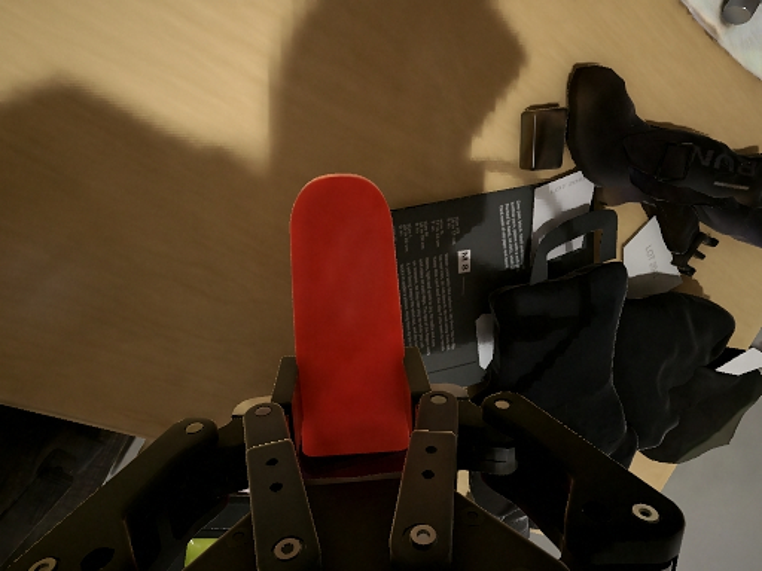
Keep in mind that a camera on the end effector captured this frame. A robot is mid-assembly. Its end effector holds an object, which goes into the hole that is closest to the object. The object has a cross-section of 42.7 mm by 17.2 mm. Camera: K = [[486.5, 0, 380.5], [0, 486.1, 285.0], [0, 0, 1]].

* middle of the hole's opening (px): [356, 446]
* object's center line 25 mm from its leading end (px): [352, 386]
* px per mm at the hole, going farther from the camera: 1.5
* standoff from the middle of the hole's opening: 5 mm
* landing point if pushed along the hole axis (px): [356, 450]
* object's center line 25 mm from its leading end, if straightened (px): [353, 386]

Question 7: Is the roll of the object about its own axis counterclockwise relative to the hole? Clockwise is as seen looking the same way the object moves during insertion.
no

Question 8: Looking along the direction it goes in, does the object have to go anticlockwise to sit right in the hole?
Yes

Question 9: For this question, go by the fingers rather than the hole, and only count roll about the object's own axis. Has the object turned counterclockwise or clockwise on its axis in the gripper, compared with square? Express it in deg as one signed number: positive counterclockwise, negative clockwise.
-1
